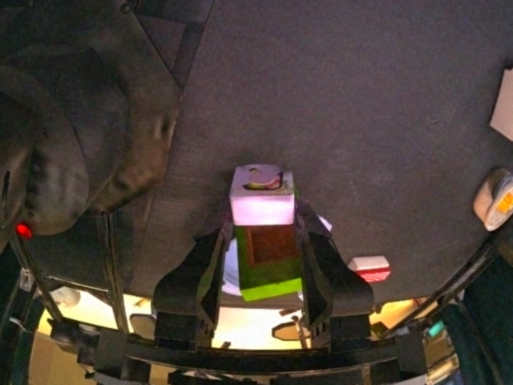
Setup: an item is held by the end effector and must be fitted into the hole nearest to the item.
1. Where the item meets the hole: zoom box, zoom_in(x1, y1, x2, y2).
zoom_in(180, 140, 340, 300)
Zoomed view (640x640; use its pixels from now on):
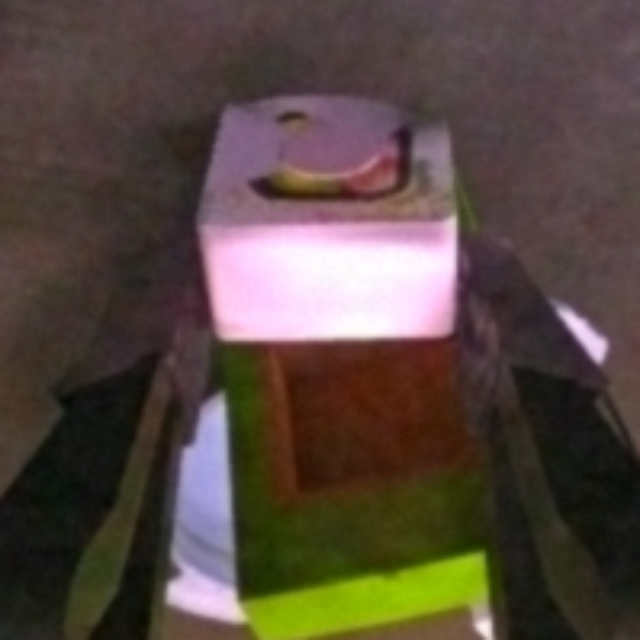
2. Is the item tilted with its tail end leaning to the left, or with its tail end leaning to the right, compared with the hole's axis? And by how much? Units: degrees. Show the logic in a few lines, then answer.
Leading end at [338, 262]
20 mm back along its center line: [331, 161]
If it were straight, that would be at [312, 169]
The difference has a component of 19.8 px to the right
At about 6.43 px/mm, that's 19.8 / 6.43 = 3.1 mm
Its tail end leans asin(3.1 / 20) = 9° that way, so its leading end points to the left
Answer: Right, 9 degrees
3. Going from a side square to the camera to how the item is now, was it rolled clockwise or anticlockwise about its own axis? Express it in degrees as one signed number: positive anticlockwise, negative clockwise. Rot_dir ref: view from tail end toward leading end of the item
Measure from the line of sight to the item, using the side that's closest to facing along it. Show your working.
Across its leading end, its midline runs from [229, 265] to [448, 260]
Square to the camera, that would run from [228, 270] to [448, 254]
So it's rolled about 5° clockwise
Answer: -5
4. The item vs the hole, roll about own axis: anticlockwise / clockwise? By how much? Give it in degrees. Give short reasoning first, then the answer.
Across its leading end, its midline runs from [229, 265] to [448, 260]
Matched to the hole, that would run from [228, 275] to [446, 250]
So it's rolled about 8° clockwise
Answer: Clockwise, 8 degrees
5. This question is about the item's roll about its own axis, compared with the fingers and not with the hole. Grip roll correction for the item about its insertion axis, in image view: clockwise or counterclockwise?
counterclockwise
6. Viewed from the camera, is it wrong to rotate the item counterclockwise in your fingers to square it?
No
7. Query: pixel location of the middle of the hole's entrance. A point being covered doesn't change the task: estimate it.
[376, 387]
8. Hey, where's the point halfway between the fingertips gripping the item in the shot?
[334, 253]
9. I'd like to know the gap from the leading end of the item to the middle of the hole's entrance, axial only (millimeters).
33.1 mm
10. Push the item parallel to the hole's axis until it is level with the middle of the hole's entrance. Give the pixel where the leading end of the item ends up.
[372, 388]
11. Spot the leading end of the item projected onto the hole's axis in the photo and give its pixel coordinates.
[342, 262]
